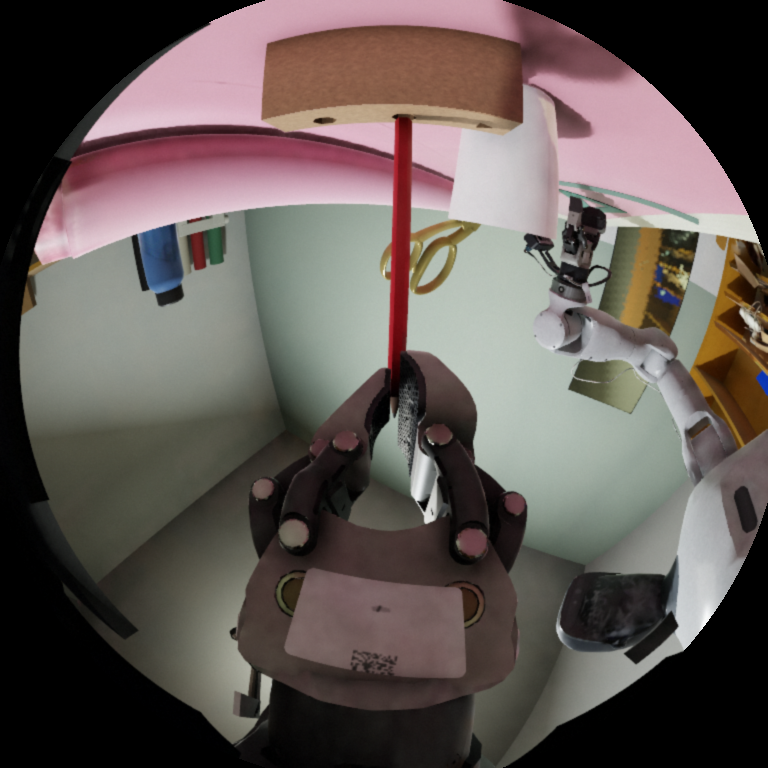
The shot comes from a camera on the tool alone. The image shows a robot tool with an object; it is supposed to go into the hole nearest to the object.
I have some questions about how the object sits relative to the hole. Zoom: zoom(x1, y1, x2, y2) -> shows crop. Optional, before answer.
zoom(350, 80, 450, 180)
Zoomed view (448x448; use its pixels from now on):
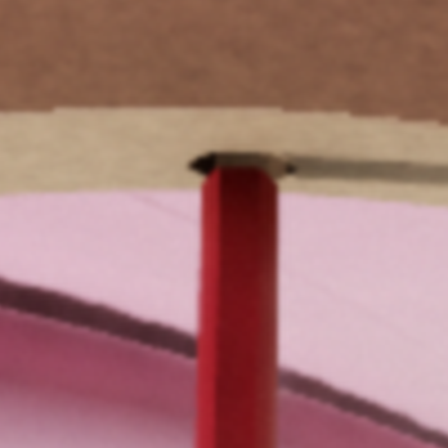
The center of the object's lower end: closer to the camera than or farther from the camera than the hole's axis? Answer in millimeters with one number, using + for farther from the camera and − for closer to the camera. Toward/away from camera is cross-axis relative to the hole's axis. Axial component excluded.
-1.6
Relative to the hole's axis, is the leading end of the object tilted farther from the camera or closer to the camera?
Farther
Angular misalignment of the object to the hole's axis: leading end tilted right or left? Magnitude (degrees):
0°
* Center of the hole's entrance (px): (241, 167)
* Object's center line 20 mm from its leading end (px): (238, 317)
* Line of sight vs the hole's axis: 71°
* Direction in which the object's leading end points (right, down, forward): [0.03, -0.95, -0.31]
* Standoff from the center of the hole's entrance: 2.9 mm
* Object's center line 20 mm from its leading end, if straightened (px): (236, 335)
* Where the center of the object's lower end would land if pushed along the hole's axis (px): (240, 163)
